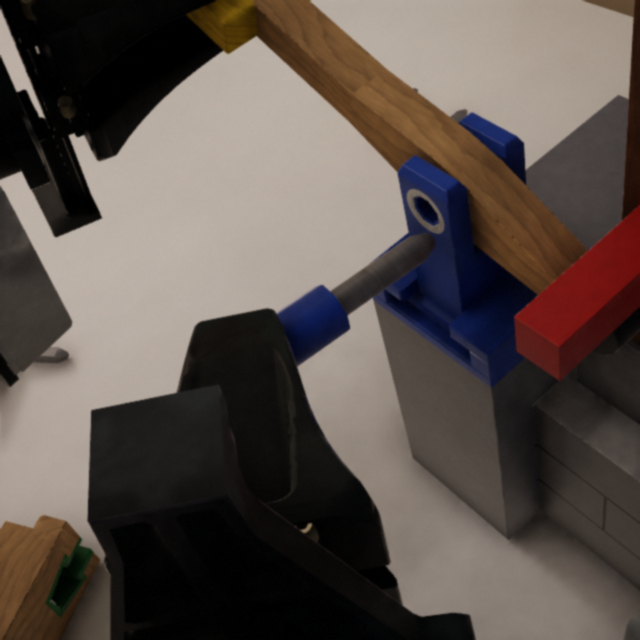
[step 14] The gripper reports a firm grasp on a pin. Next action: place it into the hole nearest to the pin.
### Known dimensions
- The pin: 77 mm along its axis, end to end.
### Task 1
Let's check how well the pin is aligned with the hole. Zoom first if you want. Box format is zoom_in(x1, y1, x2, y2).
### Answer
zoom_in(340, 150, 530, 340)
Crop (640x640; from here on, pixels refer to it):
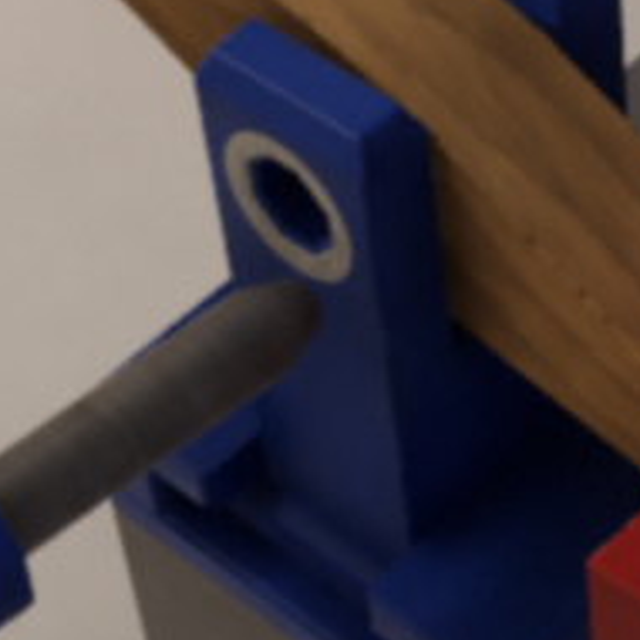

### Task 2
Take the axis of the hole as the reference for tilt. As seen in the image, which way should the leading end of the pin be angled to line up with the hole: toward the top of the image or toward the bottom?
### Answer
top

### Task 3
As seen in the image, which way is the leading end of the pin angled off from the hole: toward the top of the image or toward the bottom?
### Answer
bottom

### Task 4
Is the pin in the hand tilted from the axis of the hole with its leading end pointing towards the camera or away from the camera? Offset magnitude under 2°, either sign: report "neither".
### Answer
neither

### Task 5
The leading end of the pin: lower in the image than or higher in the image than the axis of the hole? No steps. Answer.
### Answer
lower

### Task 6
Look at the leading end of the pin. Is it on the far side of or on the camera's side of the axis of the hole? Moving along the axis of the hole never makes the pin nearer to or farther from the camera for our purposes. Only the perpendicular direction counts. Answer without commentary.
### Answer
camera's side

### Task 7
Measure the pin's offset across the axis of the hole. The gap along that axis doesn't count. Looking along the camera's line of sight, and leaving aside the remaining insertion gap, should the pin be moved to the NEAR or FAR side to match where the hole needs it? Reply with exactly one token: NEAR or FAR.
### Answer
FAR

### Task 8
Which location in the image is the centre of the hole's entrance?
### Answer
(288, 206)

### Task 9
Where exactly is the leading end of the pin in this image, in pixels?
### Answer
(306, 300)

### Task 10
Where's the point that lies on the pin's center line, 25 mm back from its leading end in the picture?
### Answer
(69, 465)

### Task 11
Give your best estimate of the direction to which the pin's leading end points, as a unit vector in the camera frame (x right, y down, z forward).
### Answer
[0.79, -0.55, 0.27]

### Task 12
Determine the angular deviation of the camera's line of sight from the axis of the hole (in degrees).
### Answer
65°

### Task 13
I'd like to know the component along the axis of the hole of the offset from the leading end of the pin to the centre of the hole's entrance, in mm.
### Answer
5 mm

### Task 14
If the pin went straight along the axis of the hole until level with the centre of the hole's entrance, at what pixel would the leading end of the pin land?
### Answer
(352, 263)
